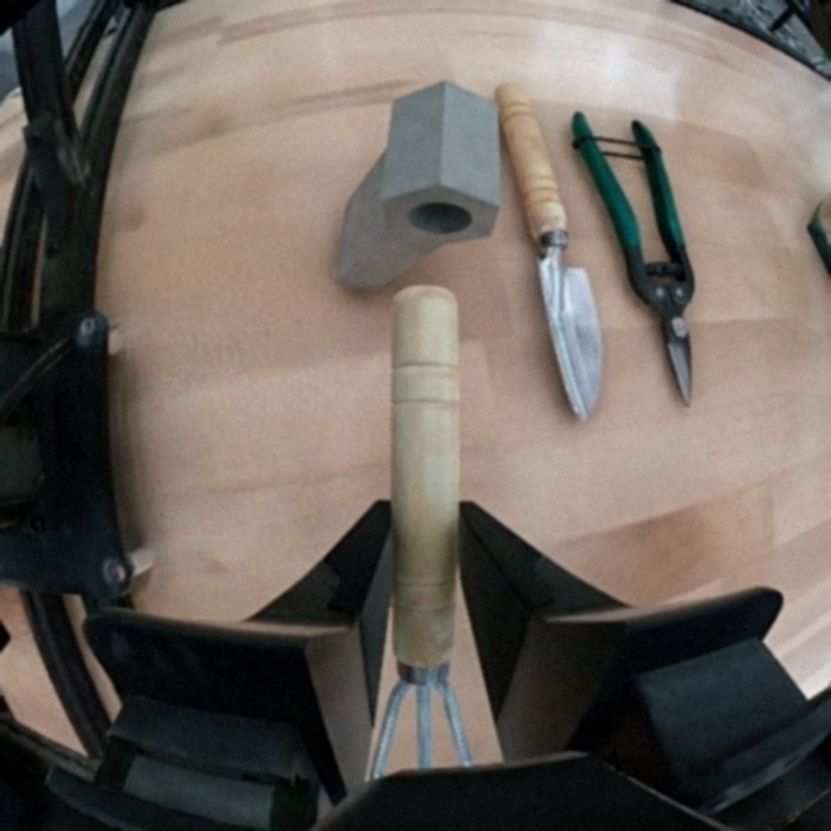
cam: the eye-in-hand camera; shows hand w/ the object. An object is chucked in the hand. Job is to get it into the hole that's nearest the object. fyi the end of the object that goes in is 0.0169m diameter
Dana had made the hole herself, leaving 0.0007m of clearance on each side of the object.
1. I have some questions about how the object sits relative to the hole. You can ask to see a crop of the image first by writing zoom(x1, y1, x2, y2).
zoom(190, 80, 700, 590)
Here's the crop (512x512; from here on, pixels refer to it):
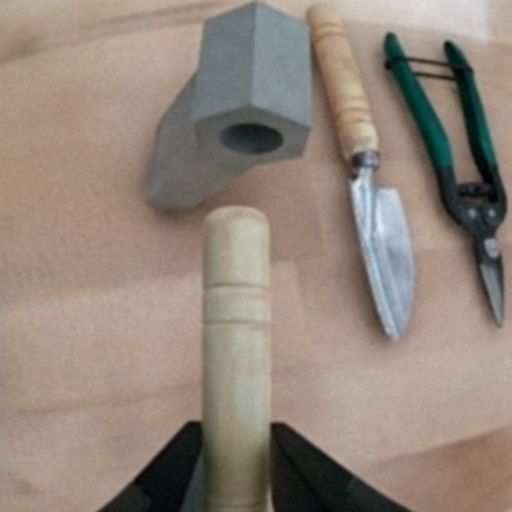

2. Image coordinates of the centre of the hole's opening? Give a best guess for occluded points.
(251, 139)

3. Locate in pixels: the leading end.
(235, 212)

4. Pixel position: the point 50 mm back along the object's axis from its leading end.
(235, 408)

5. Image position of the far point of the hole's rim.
(250, 154)

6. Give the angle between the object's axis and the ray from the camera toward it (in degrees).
70°

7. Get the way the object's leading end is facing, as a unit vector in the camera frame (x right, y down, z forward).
[0.00, -1.00, 0.05]

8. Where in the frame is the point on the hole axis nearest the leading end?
(247, 216)

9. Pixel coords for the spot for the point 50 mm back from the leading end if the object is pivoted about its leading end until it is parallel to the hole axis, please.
(223, 408)

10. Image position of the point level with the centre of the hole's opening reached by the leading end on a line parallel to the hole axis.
(240, 135)

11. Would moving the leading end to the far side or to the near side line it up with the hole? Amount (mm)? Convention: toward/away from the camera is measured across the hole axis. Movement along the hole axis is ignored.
Far side, 2 mm

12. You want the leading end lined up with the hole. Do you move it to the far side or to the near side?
Far side

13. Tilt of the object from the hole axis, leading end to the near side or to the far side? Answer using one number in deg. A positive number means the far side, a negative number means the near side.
0

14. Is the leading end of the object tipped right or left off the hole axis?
Left

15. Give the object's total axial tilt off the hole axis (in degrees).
4°
